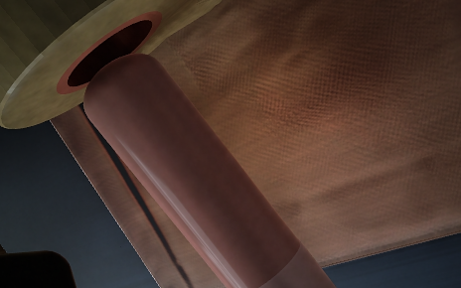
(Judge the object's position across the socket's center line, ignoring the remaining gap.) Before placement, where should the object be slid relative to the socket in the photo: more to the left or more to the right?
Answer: It should be slid more to the right.

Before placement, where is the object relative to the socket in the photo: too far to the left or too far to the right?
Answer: It's too far to the left.

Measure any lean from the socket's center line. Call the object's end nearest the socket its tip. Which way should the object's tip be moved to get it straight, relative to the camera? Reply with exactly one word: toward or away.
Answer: toward

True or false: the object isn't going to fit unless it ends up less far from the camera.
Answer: True

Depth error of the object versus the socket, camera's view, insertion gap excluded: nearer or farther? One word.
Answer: farther

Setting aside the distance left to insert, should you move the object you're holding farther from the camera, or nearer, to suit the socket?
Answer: Nearer
